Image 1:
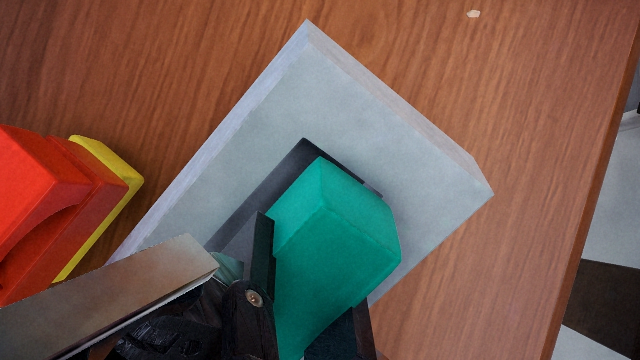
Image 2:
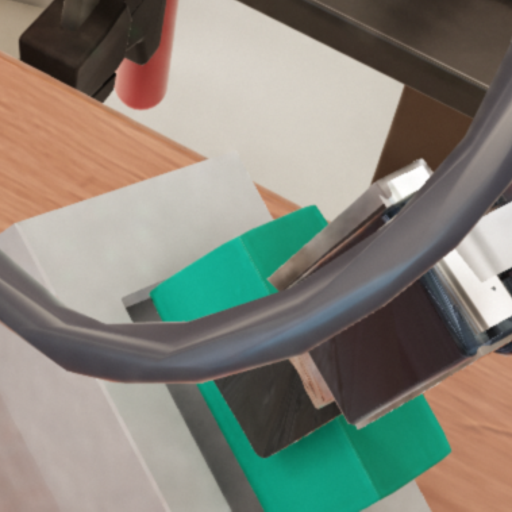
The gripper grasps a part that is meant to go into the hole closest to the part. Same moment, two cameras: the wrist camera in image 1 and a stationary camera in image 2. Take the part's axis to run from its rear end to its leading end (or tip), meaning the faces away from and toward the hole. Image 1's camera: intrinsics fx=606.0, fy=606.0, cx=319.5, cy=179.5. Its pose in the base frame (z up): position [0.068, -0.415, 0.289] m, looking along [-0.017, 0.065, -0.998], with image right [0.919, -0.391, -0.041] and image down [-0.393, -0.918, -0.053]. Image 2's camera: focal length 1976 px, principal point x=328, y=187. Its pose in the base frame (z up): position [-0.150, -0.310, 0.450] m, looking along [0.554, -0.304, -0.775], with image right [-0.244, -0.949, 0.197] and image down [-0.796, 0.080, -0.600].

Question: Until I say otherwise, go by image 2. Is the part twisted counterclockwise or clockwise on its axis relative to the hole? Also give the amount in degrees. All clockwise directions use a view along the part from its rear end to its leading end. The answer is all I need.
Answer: 1° counterclockwise

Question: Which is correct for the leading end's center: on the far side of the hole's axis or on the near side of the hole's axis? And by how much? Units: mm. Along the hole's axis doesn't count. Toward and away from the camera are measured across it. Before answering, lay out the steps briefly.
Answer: Image 2: leading end at x=254, y=397, hole at x=237, y=410
Image 1: leading end at x=294, y=244, hole at x=278, y=235
Let g be the gap along the axis, d the offset away from image 2's camera, and s the offset downward in image 2
s ≈ -0.8 mm
In image 2 it looks 4.4 mm out along the axis: 0.75 g + 0.66 d = 4.4
In image 1 it looks 5.1 mm across the axis (right is positive): 0.83 d - 0.56 s = 5.1
Solving: g = 0.9 mm, d = 5.6 mm
Answer: 5.6 mm to the far side

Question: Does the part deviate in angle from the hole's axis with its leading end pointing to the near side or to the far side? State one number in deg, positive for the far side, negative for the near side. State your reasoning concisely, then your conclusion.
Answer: Leading end at x=254, y=397
10 mm back along its center line: x=285, y=379
If it were straight, that would be at x=286, y=379
The difference has a component of 0.6 px to the near side
At about 3.08 px/mm, that's 0.6 / 3.08 = 0.2 mm
Its rear end leans asin(0.2 / 10) = 1° that way, so its leading end points to the far side
Answer: 1

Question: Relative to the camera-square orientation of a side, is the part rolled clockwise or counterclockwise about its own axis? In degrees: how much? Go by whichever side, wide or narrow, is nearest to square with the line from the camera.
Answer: 1° clockwise
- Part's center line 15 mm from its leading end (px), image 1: x=293, y=273
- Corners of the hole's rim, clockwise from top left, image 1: x=302, y=135, x=384, y=196, x=258, y=320, x=178, y=273
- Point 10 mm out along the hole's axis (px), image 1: x=277, y=254
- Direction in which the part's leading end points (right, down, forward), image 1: [-0.02, -0.47, 0.88]
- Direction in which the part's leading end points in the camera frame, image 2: [-0.67, 0.43, 0.60]
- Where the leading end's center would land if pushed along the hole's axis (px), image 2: x=251, y=399
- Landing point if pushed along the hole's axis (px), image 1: x=294, y=243

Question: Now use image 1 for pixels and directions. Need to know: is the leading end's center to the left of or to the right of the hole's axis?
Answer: Right

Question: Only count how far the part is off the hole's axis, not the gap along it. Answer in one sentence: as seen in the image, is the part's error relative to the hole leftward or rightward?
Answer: Its error is rightward.

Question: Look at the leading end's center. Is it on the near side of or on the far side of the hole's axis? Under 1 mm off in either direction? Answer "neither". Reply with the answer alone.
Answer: Far side
